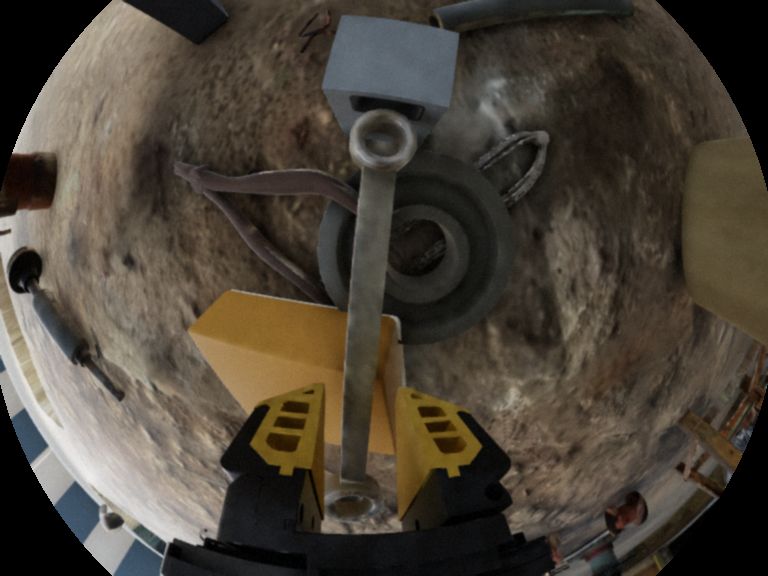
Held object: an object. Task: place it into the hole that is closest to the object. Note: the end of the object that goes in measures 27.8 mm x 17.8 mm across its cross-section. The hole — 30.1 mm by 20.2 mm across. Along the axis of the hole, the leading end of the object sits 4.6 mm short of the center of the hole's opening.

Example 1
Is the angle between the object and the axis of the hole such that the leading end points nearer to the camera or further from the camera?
further
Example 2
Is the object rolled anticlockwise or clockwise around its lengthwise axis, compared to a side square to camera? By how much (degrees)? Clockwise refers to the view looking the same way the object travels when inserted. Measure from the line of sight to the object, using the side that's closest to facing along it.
clockwise, 8°
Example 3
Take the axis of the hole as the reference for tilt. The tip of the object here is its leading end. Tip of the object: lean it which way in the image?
Right
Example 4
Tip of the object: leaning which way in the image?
Left
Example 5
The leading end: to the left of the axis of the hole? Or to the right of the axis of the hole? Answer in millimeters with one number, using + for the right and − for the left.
-0.5
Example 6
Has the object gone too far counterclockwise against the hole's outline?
No
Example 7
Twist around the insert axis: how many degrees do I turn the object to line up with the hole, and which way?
8°, counterclockwise
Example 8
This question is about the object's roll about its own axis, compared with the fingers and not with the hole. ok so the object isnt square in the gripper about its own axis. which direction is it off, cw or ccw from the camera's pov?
cw
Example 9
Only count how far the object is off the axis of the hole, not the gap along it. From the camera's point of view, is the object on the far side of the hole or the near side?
The near side
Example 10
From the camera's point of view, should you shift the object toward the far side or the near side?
The far side
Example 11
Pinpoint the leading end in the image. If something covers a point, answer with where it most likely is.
(384,115)
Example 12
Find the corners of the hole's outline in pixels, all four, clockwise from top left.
(352,95), (423,106), (416,120), (355,110)
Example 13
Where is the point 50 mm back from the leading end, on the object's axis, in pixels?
(374,224)
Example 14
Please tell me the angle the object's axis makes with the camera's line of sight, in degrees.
62°
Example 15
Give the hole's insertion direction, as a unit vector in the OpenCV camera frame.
[0.16, -0.94, -0.29]
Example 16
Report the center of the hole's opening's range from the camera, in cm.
13.2 cm
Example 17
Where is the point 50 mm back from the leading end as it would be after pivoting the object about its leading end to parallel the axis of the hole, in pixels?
(366,223)
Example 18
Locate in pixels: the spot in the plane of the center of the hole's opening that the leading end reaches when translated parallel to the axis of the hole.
(386,106)
